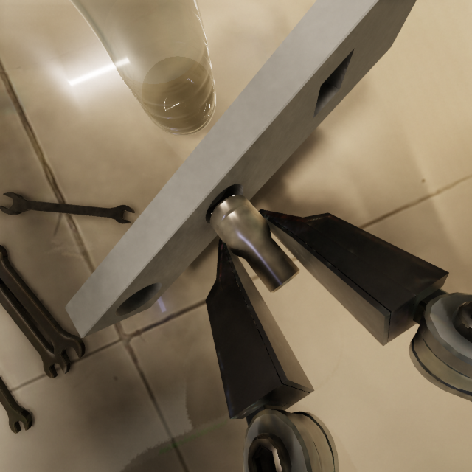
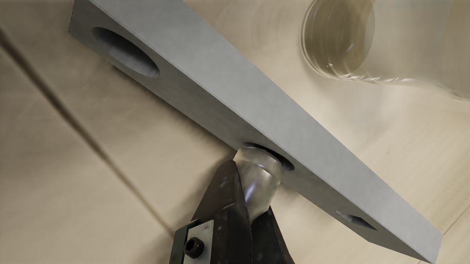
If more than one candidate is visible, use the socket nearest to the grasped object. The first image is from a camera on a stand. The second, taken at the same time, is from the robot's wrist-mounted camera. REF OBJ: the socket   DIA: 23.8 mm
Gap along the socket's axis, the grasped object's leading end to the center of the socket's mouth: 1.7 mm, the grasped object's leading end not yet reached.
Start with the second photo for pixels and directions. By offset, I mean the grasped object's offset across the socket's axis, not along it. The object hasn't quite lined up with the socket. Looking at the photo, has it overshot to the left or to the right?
It has overshot to the left.
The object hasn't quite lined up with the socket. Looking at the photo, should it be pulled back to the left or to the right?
It should be pulled back to the right.
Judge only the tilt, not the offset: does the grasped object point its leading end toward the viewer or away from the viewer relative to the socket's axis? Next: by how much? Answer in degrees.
9° away
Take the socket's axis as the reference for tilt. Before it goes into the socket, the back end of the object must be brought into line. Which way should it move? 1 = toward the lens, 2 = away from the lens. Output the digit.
2
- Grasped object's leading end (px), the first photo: (226, 209)
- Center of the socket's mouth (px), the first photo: (225, 205)
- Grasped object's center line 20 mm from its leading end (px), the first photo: (252, 240)
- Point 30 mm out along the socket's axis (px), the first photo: (271, 249)
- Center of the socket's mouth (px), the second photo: (267, 156)
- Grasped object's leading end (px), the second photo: (262, 158)
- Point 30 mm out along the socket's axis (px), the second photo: (235, 223)
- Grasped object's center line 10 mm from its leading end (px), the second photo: (252, 179)
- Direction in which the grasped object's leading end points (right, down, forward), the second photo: [0.45, -0.79, 0.41]
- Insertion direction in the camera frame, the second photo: [0.45, -0.85, 0.27]
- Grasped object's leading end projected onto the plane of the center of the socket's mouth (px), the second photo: (264, 155)
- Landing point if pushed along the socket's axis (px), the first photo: (224, 207)
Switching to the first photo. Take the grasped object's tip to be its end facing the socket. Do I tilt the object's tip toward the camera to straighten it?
Yes.
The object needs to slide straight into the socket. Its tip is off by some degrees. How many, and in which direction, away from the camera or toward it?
7 degrees, away from the camera.
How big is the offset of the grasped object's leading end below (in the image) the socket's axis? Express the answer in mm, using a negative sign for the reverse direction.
1.2
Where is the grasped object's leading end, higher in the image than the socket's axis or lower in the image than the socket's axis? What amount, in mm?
1.2 mm lower
